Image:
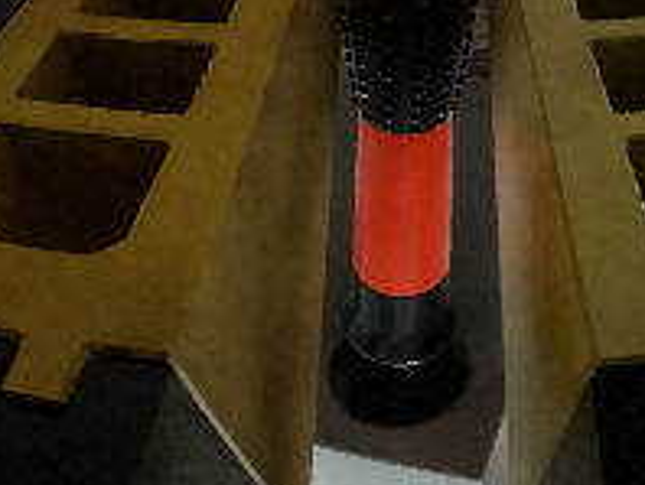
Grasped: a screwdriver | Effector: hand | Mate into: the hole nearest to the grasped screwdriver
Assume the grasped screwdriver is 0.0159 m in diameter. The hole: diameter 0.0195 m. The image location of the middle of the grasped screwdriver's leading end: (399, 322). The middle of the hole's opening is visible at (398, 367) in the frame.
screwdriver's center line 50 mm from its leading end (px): (406, 91)
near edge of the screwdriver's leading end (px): (417, 367)
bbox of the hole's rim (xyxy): [327, 311, 470, 427]
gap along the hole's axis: 2.4 mm
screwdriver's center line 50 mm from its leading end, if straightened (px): (317, 98)
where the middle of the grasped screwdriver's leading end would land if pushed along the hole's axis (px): (402, 330)

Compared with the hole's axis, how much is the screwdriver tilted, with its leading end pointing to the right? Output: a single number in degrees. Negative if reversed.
-10

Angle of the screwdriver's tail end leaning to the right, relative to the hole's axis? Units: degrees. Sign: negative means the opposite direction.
+10

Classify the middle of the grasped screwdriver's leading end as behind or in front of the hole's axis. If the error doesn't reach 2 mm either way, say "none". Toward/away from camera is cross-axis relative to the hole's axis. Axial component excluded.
behind
